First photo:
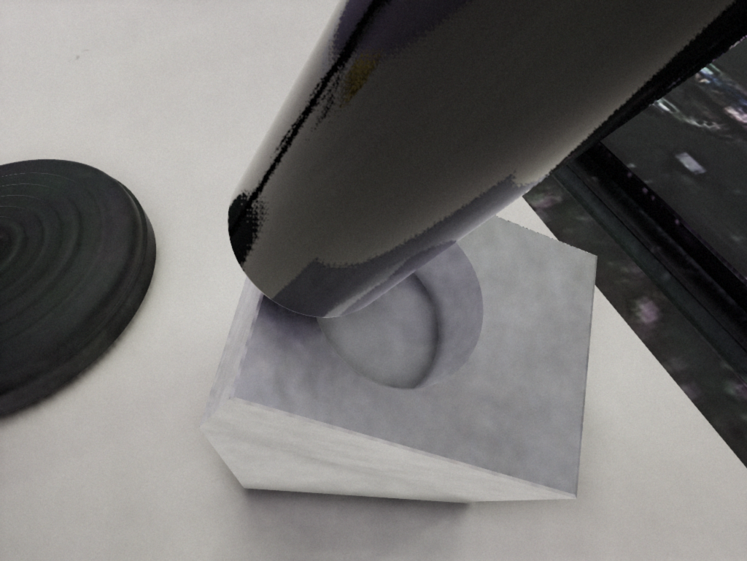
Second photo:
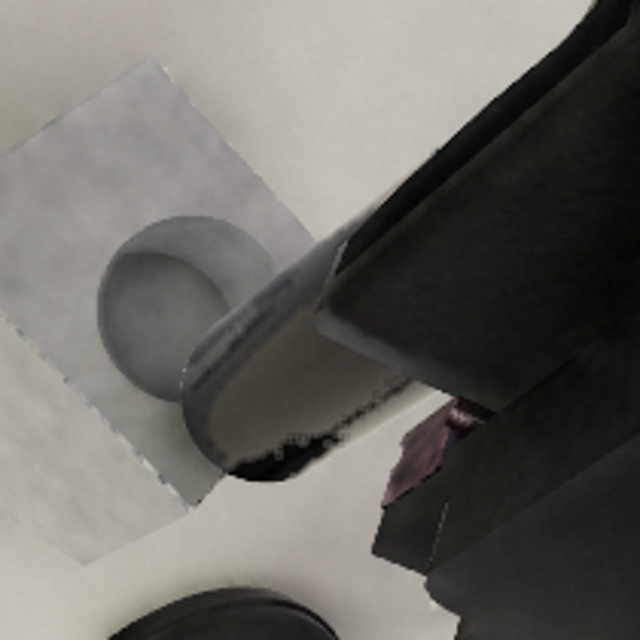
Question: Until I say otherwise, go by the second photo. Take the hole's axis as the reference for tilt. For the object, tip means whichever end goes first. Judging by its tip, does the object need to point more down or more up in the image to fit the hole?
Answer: up
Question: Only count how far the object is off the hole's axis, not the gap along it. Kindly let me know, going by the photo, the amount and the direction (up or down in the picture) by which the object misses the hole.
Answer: Down, 22.8 mm
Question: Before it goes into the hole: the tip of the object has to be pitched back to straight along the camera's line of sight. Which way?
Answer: Toward the lens
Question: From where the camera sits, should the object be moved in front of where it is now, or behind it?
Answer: in front
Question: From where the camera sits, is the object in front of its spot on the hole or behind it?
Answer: behind
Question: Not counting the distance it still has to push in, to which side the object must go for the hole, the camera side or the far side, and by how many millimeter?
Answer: To the camera side, 0.8 mm.
